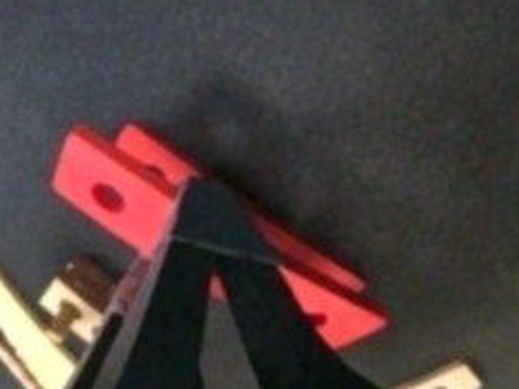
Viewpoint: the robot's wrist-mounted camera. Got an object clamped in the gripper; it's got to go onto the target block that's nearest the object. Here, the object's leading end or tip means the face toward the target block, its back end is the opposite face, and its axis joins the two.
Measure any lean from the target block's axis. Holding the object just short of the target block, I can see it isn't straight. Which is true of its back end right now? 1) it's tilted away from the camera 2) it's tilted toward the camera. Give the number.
1
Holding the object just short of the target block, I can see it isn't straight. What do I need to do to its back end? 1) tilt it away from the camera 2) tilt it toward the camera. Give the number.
2
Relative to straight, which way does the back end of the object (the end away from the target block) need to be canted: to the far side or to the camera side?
Camera side
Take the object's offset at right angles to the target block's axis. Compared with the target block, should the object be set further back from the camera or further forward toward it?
Further back
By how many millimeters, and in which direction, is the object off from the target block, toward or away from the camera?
13.9 mm toward the camera
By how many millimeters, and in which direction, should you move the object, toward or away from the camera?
13.9 mm away from the camera
